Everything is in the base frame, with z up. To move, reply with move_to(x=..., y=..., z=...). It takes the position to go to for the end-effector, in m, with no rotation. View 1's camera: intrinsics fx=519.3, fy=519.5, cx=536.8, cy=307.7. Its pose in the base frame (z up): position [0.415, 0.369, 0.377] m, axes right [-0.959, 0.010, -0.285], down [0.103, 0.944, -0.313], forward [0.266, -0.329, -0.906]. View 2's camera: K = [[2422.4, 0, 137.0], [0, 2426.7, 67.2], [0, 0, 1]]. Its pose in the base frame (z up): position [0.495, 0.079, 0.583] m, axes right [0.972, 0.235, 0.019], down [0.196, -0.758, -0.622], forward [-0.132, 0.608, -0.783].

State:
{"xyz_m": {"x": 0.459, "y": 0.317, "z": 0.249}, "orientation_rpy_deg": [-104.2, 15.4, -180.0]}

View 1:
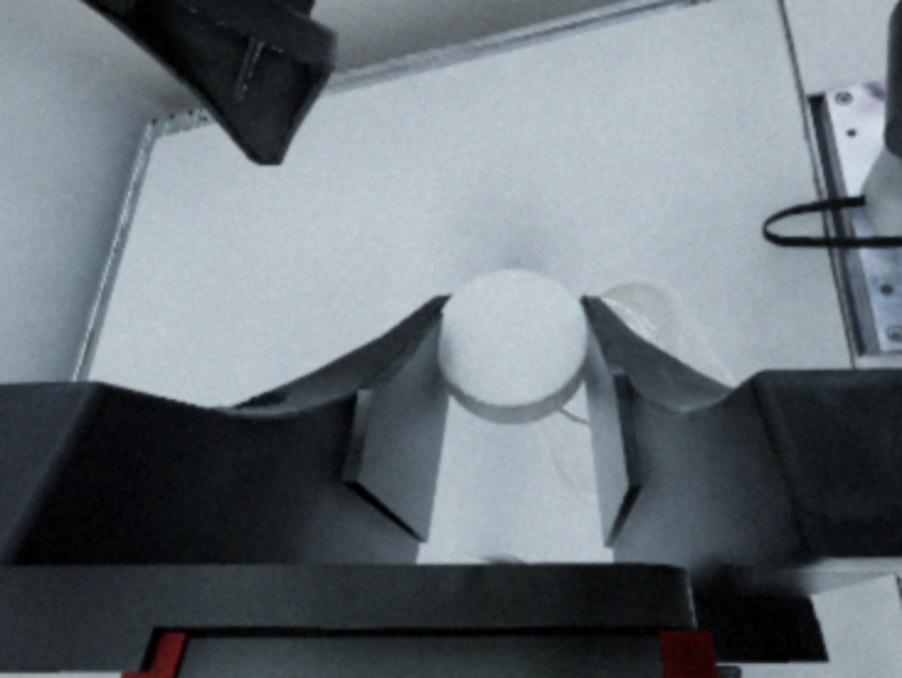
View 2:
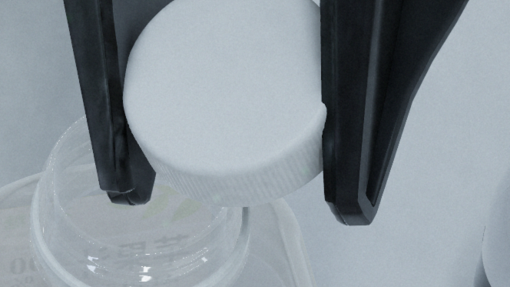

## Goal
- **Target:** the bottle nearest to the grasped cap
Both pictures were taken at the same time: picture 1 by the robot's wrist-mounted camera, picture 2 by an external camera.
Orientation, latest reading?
[-104.2, 15.4, -180.0]
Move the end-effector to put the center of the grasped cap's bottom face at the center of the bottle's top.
move_to(x=0.442, y=0.313, z=0.228)
